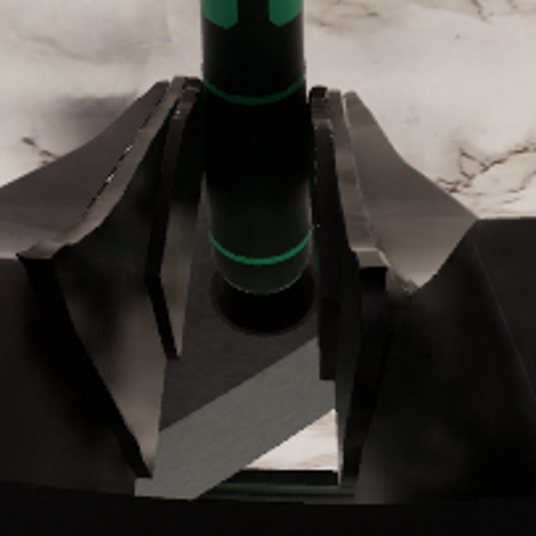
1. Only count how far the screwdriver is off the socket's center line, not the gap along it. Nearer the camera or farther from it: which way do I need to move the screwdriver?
Farther from it.
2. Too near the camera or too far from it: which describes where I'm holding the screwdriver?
Too near the camera.
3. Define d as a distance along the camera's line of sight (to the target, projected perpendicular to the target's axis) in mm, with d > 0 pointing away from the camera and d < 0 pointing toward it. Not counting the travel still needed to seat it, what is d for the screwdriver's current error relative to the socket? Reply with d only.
-1.7
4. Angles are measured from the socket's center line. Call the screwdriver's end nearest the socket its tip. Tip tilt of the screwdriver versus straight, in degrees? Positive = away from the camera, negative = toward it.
-3°
